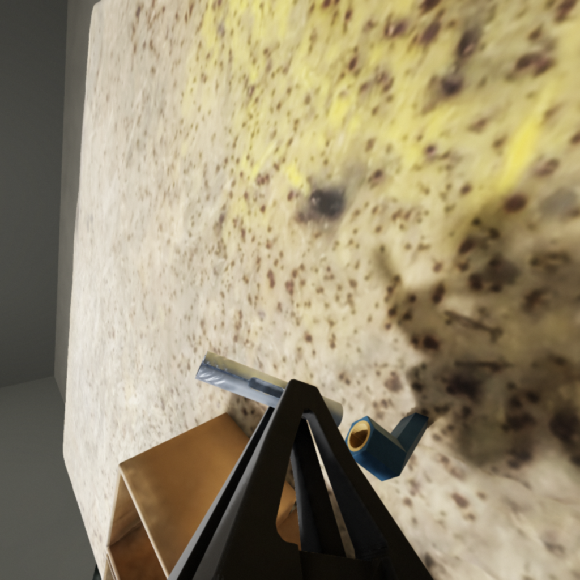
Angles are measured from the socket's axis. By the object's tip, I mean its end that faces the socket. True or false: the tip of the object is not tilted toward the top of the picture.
False

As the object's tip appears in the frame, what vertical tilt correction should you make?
Tip tilted down

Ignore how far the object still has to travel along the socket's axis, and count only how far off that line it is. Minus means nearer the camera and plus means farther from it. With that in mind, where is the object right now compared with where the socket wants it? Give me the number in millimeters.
-6 mm

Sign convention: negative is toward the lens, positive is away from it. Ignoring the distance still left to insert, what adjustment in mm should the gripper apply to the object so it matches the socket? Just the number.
6

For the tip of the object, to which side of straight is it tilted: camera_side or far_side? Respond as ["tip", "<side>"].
["tip", "far_side"]

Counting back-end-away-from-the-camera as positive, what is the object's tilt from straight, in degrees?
-3 degrees
